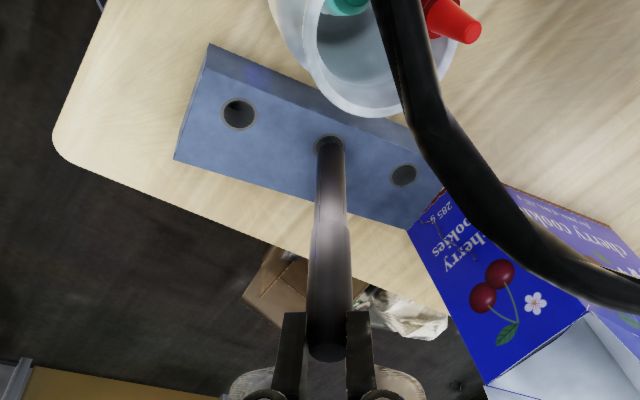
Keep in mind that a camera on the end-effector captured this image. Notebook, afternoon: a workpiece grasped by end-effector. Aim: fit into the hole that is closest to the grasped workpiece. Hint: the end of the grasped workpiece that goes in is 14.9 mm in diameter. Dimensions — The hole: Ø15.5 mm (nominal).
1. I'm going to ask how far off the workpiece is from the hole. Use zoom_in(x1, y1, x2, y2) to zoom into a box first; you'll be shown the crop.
zoom_in(280, 130, 380, 230)
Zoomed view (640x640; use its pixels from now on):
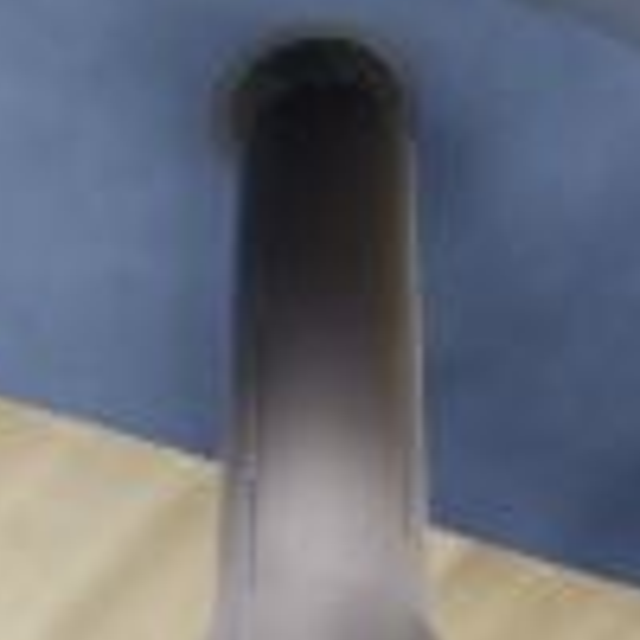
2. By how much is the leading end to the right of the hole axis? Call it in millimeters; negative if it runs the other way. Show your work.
Leading end at (325, 150), hole at (315, 114)
Gap along the axis ≈ 5.5 mm
Pushed straight in, it lands at (314, 115)
Its miss has a component of 0.9 px left
Scale that way ≈ 11.45 px/mm
Offset = 0.9 / 11.45 = 0.1 mm
=> -0.1
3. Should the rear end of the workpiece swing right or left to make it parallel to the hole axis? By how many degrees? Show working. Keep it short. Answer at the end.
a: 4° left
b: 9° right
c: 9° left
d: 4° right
Leading end at (325, 150)
50 mm back along its center line: (322, 532)
If it were straight, that would be at (442, 532)
The difference has a component of 114.6 px left
At about 14.06 px/mm, that's 114.6 / 14.06 = 8.2 mm
Its rear end leans asin(8.2 / 50) = 9° that way, so its leading end points right
=> b
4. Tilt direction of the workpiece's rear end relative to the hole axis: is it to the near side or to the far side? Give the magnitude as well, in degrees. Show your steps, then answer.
If it were straight, the workpiece would be seen about 35° from end-on
It's seen about 33° from end-on
Its rear end leans 35 - 33 = 2° to the near side, so its leading end points to the far side
=> near side, 2°
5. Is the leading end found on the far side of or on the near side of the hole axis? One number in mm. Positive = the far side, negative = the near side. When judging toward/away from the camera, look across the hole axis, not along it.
0.2
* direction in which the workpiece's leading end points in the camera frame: [0.02, -0.63, 0.78]
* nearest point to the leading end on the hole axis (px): (325, 148)
